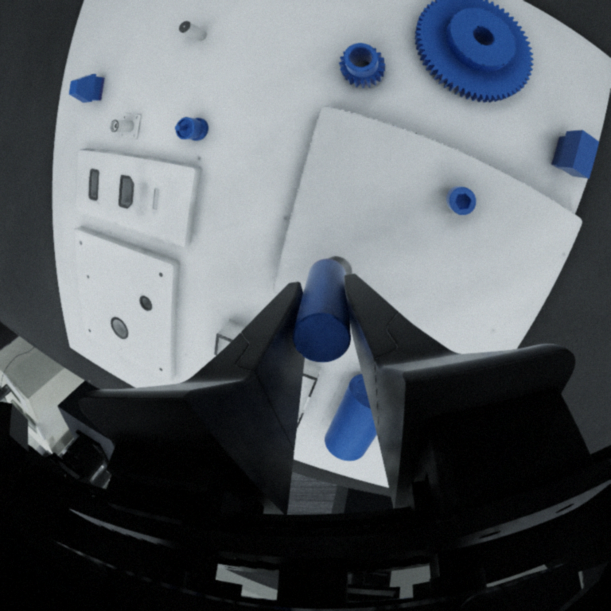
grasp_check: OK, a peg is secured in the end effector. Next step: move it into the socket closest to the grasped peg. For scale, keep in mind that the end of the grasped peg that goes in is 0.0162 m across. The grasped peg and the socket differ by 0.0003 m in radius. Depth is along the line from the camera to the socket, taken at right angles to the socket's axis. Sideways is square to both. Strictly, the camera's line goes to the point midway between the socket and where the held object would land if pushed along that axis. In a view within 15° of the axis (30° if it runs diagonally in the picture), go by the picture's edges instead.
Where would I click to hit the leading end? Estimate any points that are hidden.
(327, 276)
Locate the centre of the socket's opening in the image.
(336, 271)
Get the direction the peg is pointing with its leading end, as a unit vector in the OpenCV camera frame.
[0.08, -0.43, 0.90]
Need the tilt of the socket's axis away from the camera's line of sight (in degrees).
21°
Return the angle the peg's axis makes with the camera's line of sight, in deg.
20°
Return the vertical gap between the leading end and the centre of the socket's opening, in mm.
33 mm
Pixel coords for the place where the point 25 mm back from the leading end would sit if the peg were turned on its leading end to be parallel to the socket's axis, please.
(315, 301)
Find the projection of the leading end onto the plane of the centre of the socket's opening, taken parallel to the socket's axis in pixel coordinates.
(337, 254)
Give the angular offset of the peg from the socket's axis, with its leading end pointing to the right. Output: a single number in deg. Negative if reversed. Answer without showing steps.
-8
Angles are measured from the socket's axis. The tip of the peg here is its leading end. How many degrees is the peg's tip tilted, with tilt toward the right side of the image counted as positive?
-8°
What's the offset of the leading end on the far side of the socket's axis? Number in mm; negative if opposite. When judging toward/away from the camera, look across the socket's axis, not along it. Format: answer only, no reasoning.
-9
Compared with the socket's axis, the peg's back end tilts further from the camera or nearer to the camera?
Nearer
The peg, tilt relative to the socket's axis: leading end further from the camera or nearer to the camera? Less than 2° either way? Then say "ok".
Further
